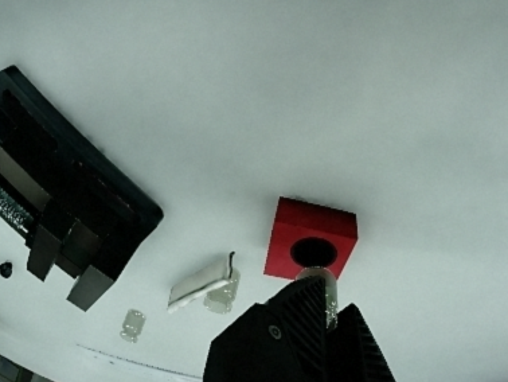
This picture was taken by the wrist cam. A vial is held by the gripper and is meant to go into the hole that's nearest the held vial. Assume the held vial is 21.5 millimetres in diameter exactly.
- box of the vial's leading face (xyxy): [295, 266, 336, 298]
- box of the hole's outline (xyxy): [293, 239, 334, 267]
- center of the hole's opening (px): [313, 254]

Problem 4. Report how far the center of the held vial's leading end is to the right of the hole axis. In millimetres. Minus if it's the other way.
+2.1

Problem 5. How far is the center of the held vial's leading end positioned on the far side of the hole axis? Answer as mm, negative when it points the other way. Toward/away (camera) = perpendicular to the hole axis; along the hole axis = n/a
+3.3

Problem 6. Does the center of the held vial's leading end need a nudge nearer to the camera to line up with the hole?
yes
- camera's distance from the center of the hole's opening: 16.5 cm
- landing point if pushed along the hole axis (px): [317, 258]

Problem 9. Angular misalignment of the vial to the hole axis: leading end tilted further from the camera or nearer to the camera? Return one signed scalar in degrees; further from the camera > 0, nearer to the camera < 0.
+14.0

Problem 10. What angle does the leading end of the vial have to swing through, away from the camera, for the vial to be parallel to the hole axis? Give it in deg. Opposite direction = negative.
-14.0
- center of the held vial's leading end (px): [316, 283]
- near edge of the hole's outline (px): [314, 239]
